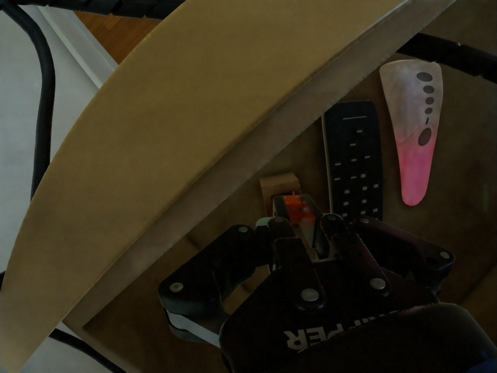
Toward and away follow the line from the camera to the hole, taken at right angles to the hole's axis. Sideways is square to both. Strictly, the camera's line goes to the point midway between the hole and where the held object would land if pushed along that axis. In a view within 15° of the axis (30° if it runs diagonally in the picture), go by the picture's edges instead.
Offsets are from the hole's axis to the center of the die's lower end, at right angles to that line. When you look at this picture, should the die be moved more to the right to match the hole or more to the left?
left
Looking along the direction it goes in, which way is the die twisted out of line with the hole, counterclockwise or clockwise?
It's twisted 11° clockwise out of line.
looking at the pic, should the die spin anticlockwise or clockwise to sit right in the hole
anticlockwise
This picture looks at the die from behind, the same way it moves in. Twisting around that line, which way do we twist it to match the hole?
Counterclockwise.
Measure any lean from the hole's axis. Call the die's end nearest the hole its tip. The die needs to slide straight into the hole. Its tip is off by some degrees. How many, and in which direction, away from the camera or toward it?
9 degrees, toward the camera.
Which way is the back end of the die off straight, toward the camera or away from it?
Away from the camera, by 9°.
